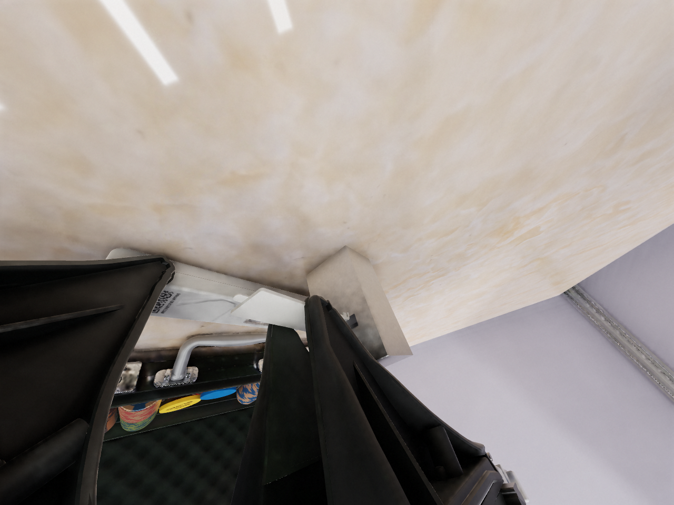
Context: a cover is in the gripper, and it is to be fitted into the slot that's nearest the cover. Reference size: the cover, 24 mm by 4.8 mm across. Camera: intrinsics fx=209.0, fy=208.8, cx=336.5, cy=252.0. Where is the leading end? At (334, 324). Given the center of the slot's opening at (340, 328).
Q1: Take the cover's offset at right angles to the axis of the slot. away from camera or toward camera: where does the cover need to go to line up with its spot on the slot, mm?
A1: away from camera, 2 mm
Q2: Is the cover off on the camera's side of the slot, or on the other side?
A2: the camera's side
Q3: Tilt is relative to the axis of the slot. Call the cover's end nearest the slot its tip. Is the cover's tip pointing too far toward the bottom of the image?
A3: Yes
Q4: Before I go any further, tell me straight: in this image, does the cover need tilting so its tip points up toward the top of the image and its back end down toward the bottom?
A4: Yes
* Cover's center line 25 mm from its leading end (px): (305, 315)
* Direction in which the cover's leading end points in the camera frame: [0.63, 0.41, 0.66]
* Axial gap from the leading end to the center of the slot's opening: 10 mm
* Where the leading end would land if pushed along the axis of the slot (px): (343, 325)
